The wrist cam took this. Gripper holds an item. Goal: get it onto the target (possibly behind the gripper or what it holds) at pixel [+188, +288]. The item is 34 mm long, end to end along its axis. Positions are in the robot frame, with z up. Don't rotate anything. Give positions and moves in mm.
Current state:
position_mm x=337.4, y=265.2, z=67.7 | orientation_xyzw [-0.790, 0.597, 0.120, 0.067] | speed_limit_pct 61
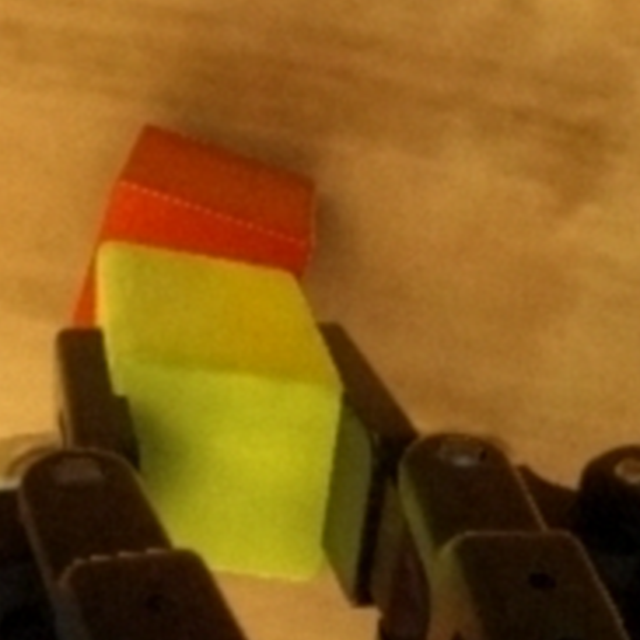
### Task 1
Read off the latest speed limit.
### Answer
61%
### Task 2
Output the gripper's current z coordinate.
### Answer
67.7 mm
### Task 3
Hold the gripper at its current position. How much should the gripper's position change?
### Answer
x=0.0, y=0.0, z=0.0
